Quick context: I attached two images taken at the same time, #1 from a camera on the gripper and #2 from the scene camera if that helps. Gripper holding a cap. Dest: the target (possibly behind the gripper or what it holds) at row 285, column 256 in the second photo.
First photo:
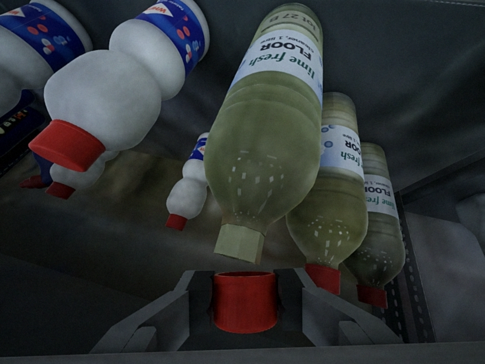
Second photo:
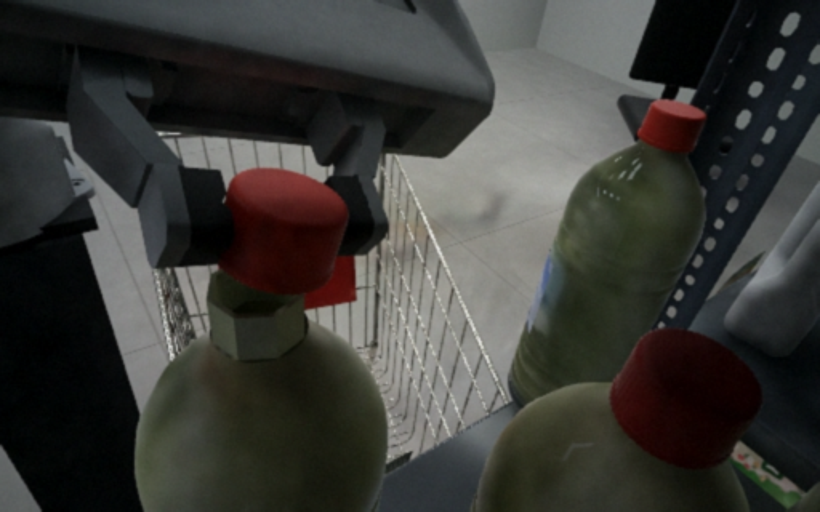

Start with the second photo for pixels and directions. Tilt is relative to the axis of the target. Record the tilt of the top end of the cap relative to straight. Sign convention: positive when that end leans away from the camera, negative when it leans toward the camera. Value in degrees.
2.0°

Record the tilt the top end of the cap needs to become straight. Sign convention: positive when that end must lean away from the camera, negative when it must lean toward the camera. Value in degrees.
-2.0°

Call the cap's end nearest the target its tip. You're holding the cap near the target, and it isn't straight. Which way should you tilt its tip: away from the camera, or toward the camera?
away

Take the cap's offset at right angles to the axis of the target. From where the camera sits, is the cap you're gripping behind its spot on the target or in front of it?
Behind

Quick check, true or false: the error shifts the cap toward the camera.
False

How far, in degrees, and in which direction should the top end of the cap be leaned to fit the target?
15.2° to the left

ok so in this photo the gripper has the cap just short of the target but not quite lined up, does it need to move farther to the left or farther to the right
farther to the left

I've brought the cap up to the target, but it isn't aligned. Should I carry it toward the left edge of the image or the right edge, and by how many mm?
The left edge, 5 mm
